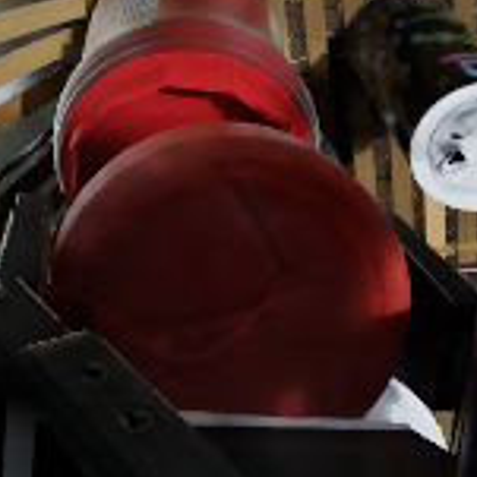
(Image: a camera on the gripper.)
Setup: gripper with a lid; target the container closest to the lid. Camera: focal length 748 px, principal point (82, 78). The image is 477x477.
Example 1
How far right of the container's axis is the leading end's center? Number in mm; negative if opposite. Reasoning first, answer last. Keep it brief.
Leading end at (218, 285), container at (184, 192)
Gap along the axis ≈ 36.4 mm
Pushed straight on, it lands at (211, 185)
Its miss has a component of 27.5 px right
Scale that way ≈ 4.24 px/mm
Offset = 27.5 / 4.24 = 6.5 mm
=> 6.5
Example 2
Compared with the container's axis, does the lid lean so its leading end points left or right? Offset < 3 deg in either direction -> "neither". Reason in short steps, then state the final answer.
Leading end at (218, 285)
10 mm back along its center line: (227, 309)
If it were straight, that would be at (220, 321)
The difference has a component of 7.5 px right
At about 5.64 px/mm, that's 7.5 / 5.64 = 1.3 mm
Its tail end leans asin(1.3 / 10) = 7° that way, so its leading end points left
=> left
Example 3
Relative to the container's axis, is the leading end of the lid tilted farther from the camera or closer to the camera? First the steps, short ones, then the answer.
Leading end at (218, 285)
10 mm back along its center line: (227, 309)
If it were straight, that would be at (220, 321)
The difference has a component of 10.2 px closer to the camera
At about 4.4 px/mm, that's 10.2 / 4.4 = 2.3 mm
Its tail end leans asin(2.3 / 10) = 13° that way, so its leading end points farther from the camera
=> farther
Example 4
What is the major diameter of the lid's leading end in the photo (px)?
338 px
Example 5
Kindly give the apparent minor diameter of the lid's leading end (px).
315 px
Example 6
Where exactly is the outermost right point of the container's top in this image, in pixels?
(309, 190)
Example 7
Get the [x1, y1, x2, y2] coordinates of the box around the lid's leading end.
[49, 120, 387, 438]
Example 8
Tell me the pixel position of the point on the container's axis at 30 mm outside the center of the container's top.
(184, 271)
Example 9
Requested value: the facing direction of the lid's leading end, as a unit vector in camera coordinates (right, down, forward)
[0.01, -0.17, 0.99]
